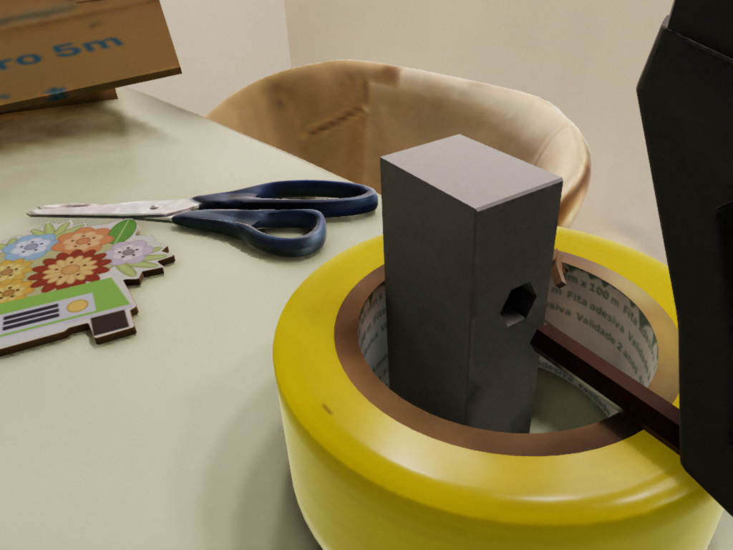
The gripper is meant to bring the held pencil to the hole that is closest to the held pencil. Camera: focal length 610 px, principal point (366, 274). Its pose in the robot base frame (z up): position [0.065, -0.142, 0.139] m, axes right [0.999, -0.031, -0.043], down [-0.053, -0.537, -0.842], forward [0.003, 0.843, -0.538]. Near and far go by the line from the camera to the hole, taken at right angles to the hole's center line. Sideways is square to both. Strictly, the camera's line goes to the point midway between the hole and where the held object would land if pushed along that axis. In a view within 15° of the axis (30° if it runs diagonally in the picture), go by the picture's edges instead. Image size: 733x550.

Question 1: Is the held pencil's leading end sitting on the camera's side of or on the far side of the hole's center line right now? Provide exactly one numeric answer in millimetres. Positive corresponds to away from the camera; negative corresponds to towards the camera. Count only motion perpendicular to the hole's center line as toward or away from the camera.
+3.6
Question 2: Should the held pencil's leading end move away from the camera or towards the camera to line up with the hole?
towards
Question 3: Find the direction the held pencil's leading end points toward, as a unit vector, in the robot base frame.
[-0.49, 0.87, -0.02]
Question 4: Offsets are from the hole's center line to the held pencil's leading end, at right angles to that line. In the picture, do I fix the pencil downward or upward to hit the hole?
Fix it upward in the picture.
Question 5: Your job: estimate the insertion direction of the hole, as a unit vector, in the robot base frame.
[-0.50, 0.86, 0.00]
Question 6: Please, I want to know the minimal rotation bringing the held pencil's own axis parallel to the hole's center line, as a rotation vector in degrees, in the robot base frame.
[1, 0, 1]
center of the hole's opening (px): (518, 304)
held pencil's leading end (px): (541, 337)
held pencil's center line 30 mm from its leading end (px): (650, 412)
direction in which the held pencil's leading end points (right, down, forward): [-0.52, -0.43, 0.74]
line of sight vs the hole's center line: 56.2°
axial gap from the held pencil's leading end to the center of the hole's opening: 7.9 mm
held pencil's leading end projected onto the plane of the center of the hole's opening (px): (517, 320)
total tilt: 1.2°
